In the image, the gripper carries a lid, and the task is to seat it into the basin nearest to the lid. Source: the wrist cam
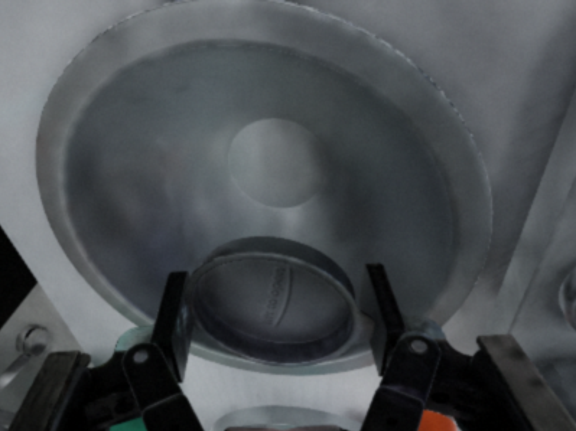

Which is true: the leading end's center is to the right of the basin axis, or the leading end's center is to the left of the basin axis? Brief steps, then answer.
Leading end at (274, 296), basin at (247, 253)
Gap along the axis ≈ 9.0 mm
Pushed straight in, it lands at (278, 280)
Its miss has a component of 36.6 px to the right
Scale that way ≈ 2.57 px/mm
Offset = 36.6 / 2.57 = 14.2 mm
So: Right

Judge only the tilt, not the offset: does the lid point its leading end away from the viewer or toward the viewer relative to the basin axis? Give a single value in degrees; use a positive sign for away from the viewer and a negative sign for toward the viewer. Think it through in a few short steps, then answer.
If it were straight, the lid would be seen about 48° from end-on
It's seen about 50° from end-on
Its rear end leans 50 - 48 = 2° away from the viewer, so its leading end points toward the viewer
So: -2

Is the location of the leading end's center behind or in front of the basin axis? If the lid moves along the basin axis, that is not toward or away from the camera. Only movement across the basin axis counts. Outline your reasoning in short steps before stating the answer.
Leading end at (274, 296), basin at (247, 253)
Gap along the axis ≈ 9.0 mm
Pushed straight in, it lands at (278, 280)
Its miss has a component of 17.1 px away from the viewer
Scale that way ≈ 1.83 px/mm
Offset = 17.1 / 1.83 = 9.3 mm
So: Behind

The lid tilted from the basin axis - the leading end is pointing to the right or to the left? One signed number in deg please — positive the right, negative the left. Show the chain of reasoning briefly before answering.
Leading end at (274, 296)
10 mm back along its center line: (269, 316)
If it were straight, that would be at (269, 316)
The difference has a component of 0.4 px to the right
At about 2.74 px/mm, that's 0.4 / 2.74 = 0.1 mm
Its rear end leans asin(0.1 / 10) = 1° that way, so its leading end points to the left
So: -1
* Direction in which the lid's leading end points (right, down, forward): [0.19, -0.72, 0.67]
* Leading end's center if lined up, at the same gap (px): (242, 269)
